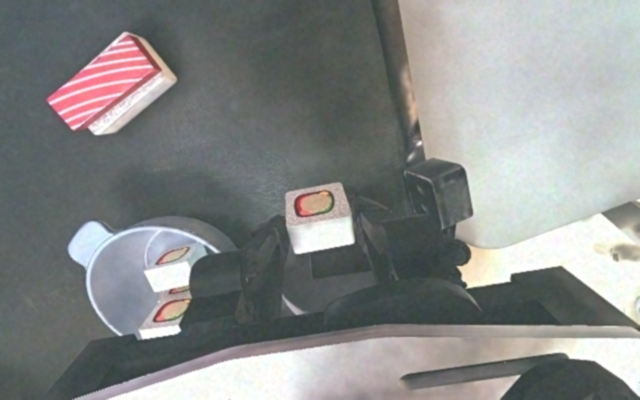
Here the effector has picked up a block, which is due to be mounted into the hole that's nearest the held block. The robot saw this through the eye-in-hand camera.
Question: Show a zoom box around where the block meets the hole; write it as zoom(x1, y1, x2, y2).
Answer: zoom(230, 150, 410, 330)
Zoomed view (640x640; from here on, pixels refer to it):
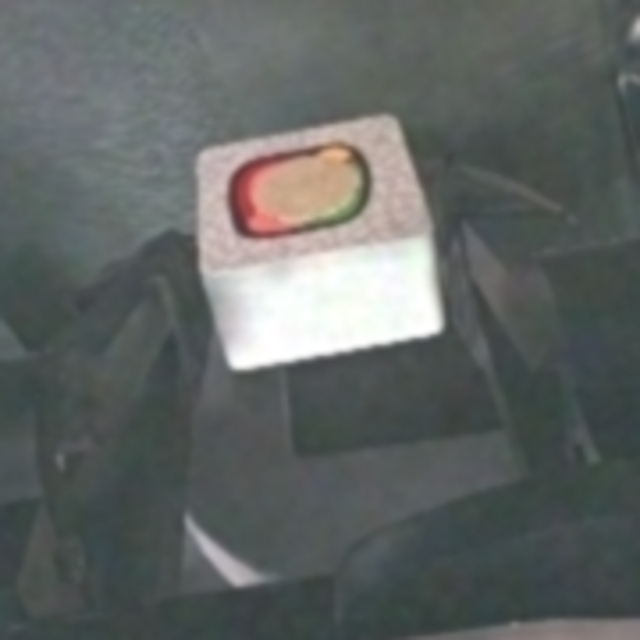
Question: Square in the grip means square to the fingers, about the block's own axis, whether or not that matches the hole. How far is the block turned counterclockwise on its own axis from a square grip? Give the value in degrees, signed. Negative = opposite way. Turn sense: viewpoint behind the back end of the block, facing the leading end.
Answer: 3
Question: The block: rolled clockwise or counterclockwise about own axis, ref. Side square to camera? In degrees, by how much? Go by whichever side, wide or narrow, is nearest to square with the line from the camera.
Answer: Clockwise, 2 degrees
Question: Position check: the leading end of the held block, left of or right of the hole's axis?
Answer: Left
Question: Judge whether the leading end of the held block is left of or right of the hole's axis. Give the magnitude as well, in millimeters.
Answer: Left, 9.8 mm
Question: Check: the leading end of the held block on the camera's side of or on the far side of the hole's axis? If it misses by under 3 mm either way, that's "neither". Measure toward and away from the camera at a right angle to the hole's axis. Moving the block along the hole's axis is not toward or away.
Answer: Far side
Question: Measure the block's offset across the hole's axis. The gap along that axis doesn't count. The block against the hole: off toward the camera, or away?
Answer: away
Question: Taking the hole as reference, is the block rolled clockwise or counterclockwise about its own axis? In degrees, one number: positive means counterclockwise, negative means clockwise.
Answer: 2
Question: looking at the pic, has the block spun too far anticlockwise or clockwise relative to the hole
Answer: anticlockwise
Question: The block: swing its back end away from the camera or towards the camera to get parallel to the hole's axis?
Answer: Towards
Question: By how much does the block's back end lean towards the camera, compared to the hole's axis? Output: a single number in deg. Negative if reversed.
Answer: -14
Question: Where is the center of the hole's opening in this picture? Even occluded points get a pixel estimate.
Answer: (387, 342)
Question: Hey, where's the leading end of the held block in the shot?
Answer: (325, 281)
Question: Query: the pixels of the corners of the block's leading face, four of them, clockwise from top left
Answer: (222, 238), (409, 203), (448, 333), (226, 374)
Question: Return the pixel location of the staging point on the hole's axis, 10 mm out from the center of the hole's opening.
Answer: (384, 314)
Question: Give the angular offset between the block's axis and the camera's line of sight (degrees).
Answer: 49 degrees
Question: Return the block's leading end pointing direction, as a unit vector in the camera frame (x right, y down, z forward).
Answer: [0.16, 0.81, 0.57]
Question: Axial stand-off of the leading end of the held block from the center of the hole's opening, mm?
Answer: 15.6 mm
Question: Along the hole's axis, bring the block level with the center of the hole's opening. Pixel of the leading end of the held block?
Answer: (334, 327)
